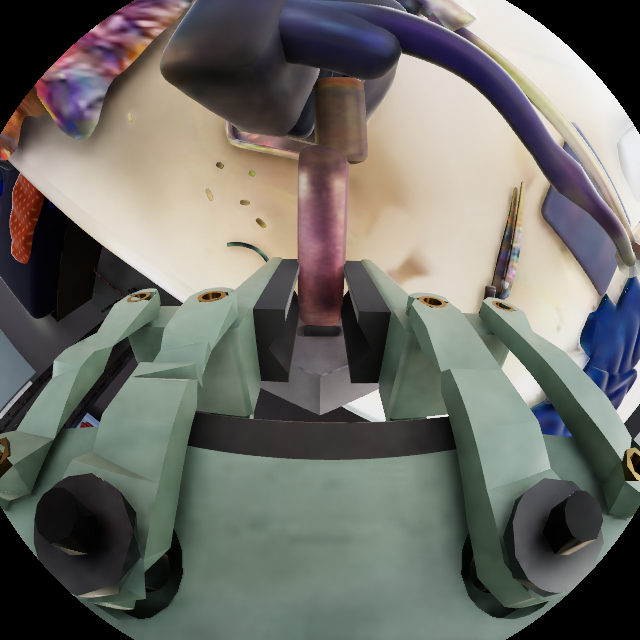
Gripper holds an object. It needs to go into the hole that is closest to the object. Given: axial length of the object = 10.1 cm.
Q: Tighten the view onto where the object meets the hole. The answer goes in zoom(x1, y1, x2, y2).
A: zoom(180, 80, 460, 360)
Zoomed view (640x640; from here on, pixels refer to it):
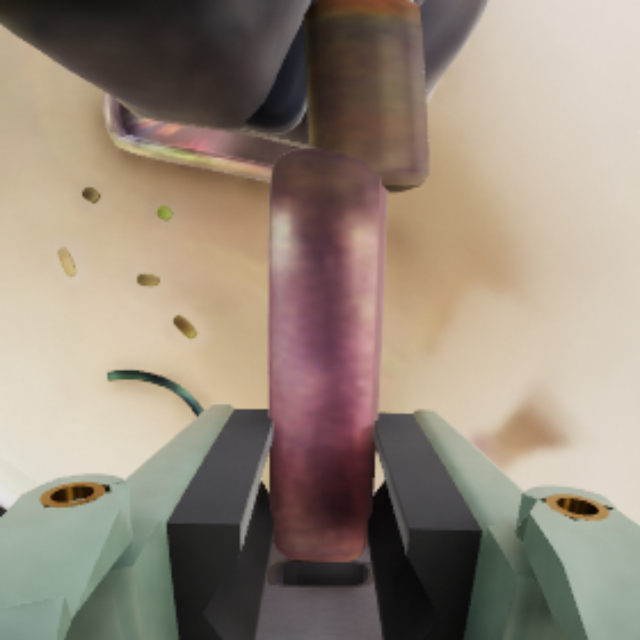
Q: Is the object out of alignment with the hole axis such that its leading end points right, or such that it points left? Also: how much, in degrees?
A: left, 0.4 degrees
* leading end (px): [323, 557]
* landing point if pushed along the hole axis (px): [322, 586]
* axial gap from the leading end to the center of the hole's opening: 6 mm
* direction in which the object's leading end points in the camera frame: [-0.01, 0.89, 0.46]
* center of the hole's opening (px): [321, 573]
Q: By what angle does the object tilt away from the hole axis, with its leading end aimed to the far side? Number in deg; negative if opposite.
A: 0.3
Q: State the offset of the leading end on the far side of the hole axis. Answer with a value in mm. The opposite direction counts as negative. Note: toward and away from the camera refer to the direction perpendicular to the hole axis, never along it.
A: -5
